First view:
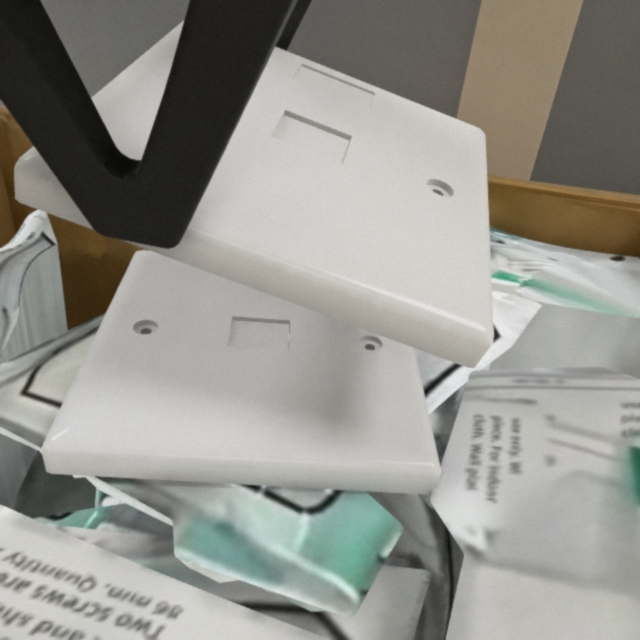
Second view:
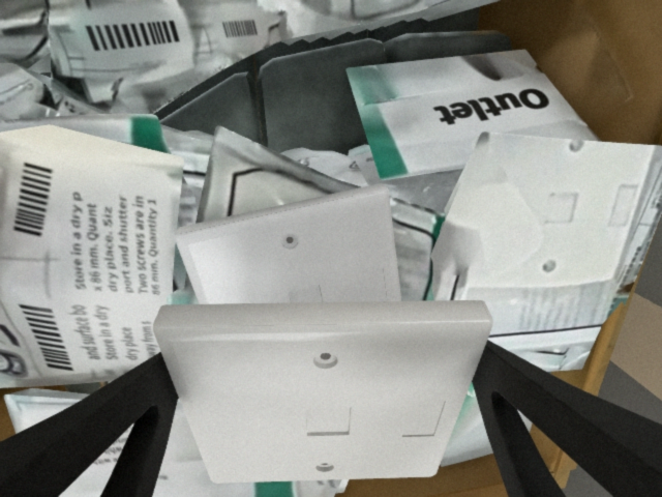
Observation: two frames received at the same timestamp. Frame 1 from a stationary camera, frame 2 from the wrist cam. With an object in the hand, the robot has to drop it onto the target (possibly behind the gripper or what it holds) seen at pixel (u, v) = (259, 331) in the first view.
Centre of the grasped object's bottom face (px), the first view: (300, 171)
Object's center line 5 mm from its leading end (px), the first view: (307, 153)
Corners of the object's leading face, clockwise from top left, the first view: (10, 199), (185, 40), (474, 155), (477, 371)
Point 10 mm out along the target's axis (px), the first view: (260, 301)
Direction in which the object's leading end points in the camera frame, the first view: [-0.30, 0.68, 0.67]
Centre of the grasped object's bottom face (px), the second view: (324, 396)
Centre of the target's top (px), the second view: (307, 304)
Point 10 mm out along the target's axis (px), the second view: (309, 316)
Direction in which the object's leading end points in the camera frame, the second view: [-0.03, -0.59, 0.80]
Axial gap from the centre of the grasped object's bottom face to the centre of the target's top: 47 mm
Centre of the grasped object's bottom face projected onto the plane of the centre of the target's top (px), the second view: (309, 320)
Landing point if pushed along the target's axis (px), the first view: (288, 335)

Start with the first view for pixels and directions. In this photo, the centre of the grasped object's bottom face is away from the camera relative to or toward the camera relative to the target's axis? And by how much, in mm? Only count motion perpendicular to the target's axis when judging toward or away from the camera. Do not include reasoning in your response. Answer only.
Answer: 1 mm toward

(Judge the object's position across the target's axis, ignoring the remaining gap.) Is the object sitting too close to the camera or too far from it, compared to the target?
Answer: Too close

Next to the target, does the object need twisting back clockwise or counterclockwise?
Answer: counterclockwise

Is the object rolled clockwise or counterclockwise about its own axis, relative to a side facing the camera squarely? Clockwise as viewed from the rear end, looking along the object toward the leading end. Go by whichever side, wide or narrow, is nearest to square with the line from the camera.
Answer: Clockwise

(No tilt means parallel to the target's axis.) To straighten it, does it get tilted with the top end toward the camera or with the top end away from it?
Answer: Top away

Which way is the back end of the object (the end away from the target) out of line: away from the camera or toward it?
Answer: Toward it

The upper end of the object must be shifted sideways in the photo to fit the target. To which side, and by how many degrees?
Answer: Left, 12°

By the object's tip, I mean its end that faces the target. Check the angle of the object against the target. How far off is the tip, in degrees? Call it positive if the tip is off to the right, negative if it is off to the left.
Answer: -12°

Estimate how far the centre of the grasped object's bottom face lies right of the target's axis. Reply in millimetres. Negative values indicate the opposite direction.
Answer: +8
